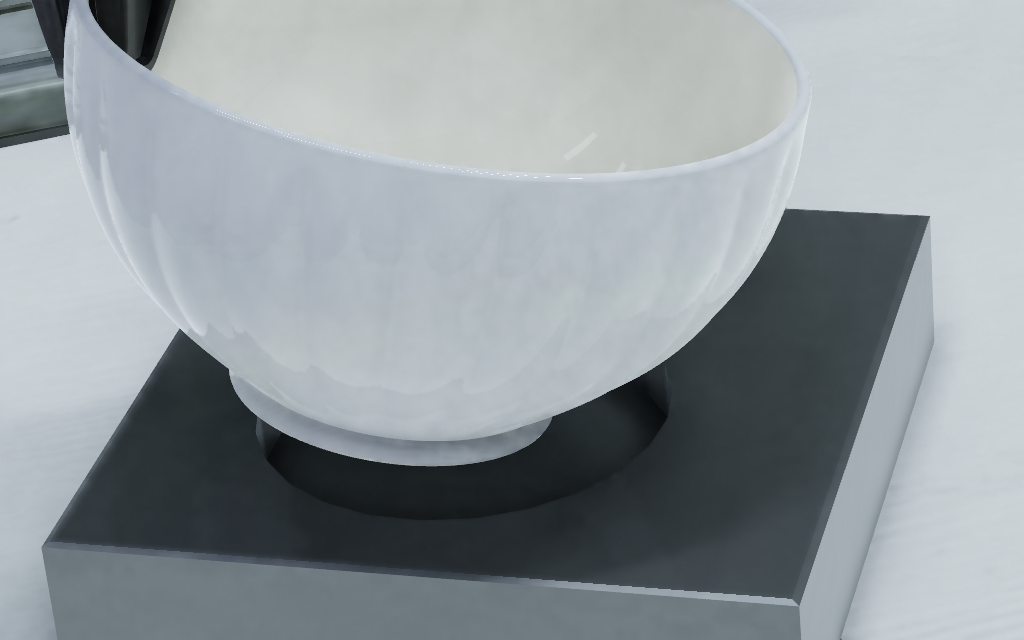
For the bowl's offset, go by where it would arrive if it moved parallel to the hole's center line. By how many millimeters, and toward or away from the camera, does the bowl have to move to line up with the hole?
10.5 mm away from the camera.

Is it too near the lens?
Yes

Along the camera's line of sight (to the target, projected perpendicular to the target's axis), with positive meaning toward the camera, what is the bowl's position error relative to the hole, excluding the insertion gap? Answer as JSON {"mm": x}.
{"mm": 10.5}

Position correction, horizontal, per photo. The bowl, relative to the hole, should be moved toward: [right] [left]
Right

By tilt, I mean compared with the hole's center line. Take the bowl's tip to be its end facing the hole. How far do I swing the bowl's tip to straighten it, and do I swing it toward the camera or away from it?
5°, away from the camera

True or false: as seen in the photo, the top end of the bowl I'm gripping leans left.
False

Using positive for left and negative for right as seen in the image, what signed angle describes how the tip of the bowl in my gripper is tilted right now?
13°

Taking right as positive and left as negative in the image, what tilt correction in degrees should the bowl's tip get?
13°
